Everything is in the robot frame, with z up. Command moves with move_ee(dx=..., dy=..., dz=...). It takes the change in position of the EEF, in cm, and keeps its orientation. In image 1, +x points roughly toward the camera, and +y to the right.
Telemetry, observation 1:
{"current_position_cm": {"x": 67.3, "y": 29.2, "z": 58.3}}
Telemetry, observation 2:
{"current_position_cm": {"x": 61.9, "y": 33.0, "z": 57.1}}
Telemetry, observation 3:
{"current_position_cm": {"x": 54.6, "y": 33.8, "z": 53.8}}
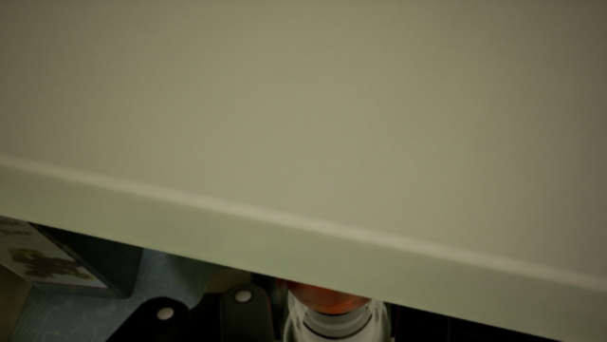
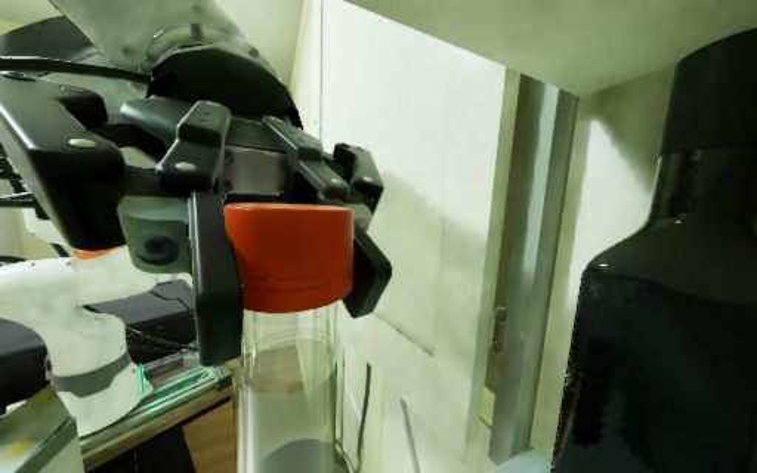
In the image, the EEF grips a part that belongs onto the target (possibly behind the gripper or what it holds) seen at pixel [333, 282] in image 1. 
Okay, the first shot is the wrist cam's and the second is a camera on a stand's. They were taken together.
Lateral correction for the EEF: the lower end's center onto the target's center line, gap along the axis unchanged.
move_ee(dx=0.4, dy=-0.1, dz=0.0)
